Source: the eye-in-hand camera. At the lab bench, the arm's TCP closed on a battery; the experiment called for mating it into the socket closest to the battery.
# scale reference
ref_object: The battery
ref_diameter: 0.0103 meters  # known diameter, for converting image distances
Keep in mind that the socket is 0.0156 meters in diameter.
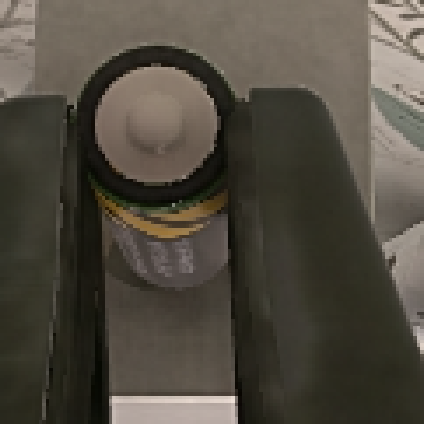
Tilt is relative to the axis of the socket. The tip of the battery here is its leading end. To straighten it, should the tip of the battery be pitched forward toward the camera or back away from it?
The tip should be pitched forward toward the camera.

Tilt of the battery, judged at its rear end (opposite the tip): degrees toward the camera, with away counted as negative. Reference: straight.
6.8°

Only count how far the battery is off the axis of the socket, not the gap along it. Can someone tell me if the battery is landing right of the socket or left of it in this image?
It's landing right of it.

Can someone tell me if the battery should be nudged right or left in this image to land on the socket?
It should be nudged left.

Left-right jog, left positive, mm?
0.8 mm

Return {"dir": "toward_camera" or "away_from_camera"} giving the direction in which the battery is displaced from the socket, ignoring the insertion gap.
{"dir": "toward_camera"}

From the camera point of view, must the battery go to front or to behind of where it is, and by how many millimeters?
To behind, 2.8 mm
